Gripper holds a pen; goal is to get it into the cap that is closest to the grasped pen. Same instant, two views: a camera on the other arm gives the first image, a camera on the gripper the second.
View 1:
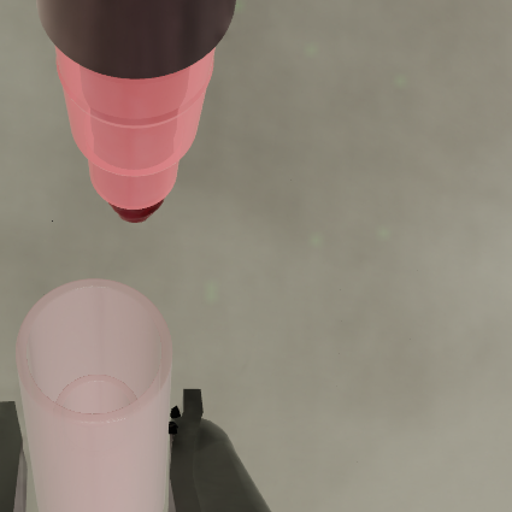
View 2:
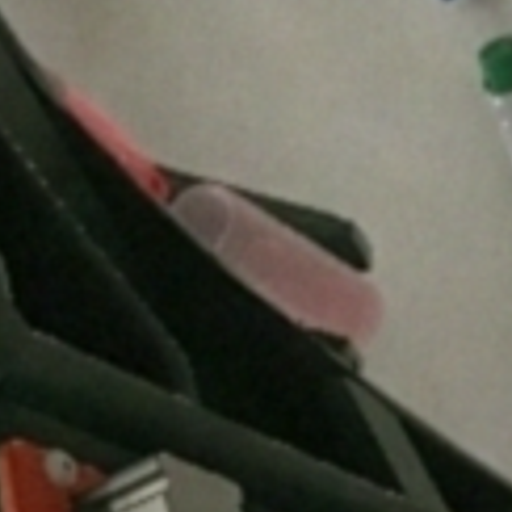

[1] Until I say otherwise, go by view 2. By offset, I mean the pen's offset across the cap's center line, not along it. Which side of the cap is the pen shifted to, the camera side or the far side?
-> The camera side, 5.9 mm.

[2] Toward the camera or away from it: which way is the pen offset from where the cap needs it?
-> Toward
